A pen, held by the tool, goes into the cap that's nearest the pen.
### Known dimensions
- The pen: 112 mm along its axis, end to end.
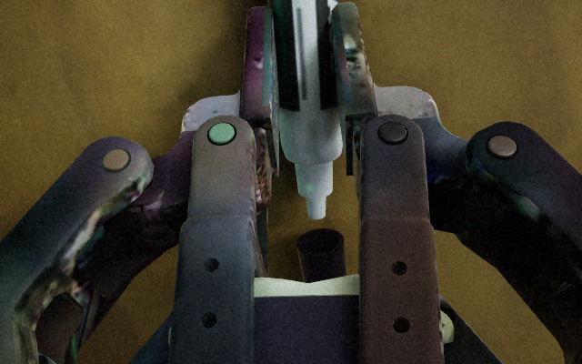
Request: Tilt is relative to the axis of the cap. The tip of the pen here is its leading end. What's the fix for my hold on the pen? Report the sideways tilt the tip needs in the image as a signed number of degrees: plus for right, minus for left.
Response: 4°
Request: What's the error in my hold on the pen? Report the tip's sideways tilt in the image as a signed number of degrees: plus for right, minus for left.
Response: -4°
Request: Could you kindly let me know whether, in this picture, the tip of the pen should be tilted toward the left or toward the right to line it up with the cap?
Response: The tip should be tilted toward the right.
